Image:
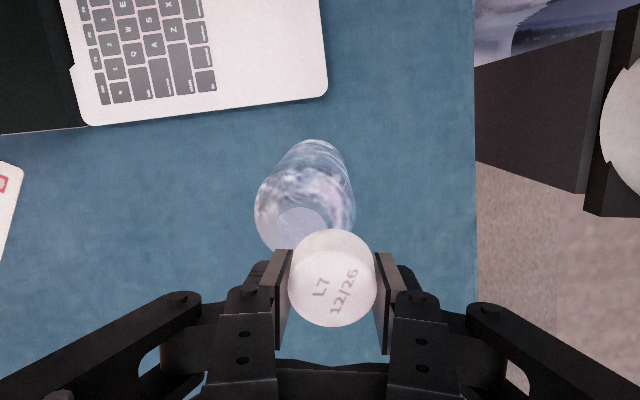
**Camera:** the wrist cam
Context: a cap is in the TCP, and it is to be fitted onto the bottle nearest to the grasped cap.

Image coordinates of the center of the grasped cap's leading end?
(332, 265)
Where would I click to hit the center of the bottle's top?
(300, 234)
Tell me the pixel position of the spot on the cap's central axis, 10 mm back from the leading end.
(332, 279)
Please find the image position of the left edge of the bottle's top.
(272, 232)
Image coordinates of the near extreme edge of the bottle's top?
(302, 207)
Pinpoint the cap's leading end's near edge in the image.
(335, 228)
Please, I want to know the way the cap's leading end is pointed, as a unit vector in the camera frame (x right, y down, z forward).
[0.03, -0.36, 0.93]
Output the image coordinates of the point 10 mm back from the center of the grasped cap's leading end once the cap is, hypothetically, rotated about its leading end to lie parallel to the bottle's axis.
(333, 276)
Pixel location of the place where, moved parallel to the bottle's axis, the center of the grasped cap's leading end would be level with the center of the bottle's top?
(331, 238)
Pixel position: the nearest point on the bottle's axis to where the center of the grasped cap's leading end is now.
(295, 259)
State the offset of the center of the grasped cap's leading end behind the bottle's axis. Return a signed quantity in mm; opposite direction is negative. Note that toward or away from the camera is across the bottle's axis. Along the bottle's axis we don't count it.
+1.3
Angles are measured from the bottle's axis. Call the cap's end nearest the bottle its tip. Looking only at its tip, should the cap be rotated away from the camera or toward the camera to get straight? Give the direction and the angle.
Away from the camera, 8°
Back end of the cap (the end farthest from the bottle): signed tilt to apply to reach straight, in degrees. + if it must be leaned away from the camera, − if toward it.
-8°
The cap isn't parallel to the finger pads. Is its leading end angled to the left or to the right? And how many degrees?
0°
